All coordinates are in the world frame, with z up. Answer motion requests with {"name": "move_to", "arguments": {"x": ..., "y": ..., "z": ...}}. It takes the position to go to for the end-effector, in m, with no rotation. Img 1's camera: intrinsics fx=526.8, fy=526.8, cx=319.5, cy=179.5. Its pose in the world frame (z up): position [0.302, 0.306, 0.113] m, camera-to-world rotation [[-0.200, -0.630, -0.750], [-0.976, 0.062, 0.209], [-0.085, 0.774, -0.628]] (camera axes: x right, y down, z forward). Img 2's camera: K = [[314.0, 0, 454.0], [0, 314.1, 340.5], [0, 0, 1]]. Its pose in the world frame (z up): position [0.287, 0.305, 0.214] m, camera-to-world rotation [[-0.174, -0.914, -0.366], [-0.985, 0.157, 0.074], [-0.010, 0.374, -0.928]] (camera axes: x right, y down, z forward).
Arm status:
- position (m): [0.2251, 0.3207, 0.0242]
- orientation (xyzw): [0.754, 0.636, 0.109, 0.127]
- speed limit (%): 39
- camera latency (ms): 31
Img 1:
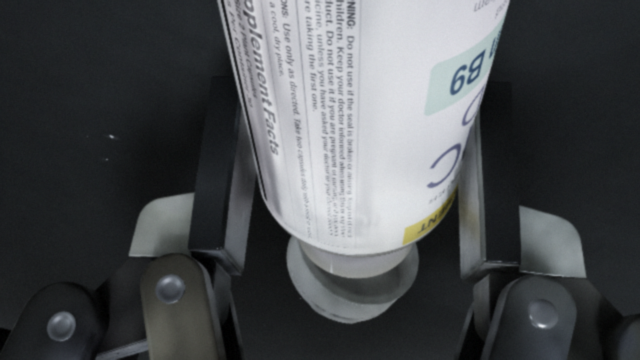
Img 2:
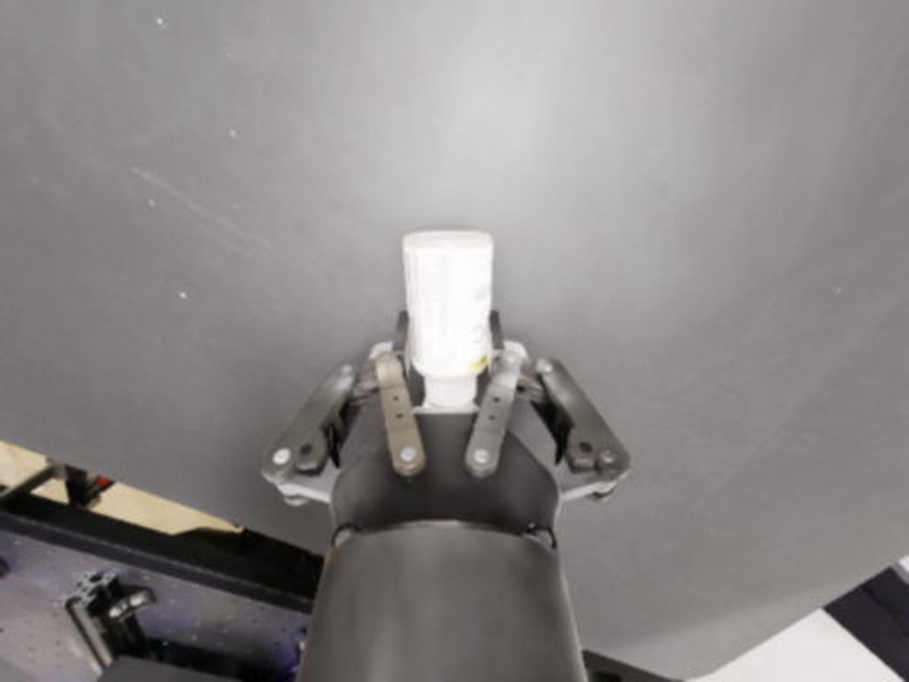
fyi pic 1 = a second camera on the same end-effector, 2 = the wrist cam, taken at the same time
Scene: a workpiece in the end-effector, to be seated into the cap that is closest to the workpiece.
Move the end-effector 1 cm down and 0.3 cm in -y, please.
{"name": "move_to", "arguments": {"x": 0.2251, "y": 0.3177, "z": 0.0142}}
